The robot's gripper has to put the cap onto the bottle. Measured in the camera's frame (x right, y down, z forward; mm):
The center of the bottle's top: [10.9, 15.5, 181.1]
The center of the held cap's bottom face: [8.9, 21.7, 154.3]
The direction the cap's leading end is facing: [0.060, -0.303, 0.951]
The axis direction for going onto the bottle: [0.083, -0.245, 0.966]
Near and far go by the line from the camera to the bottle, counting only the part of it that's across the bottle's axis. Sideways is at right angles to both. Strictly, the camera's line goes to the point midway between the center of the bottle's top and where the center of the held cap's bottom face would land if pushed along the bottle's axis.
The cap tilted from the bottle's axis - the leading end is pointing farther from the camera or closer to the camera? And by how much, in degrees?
3° closer
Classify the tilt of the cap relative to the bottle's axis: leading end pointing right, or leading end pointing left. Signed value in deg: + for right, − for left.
-1
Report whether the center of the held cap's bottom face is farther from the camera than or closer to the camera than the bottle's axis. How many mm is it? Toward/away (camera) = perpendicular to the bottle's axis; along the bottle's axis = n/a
0.6 mm closer
